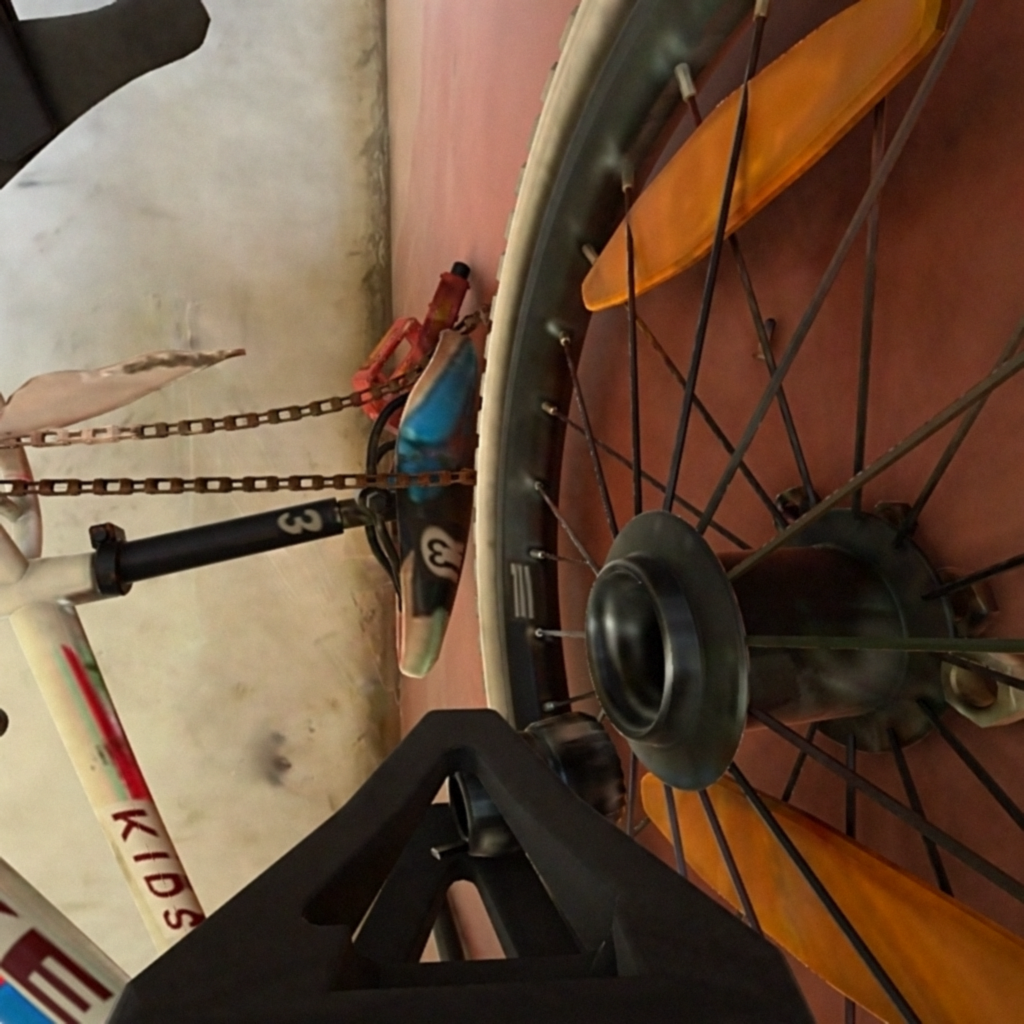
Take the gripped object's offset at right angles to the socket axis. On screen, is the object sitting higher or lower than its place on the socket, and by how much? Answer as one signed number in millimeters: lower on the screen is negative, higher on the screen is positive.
-23 mm
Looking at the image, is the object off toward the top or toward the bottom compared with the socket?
It's off toward the bottom of the image.
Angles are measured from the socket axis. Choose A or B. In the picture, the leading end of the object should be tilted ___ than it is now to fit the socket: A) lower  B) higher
A
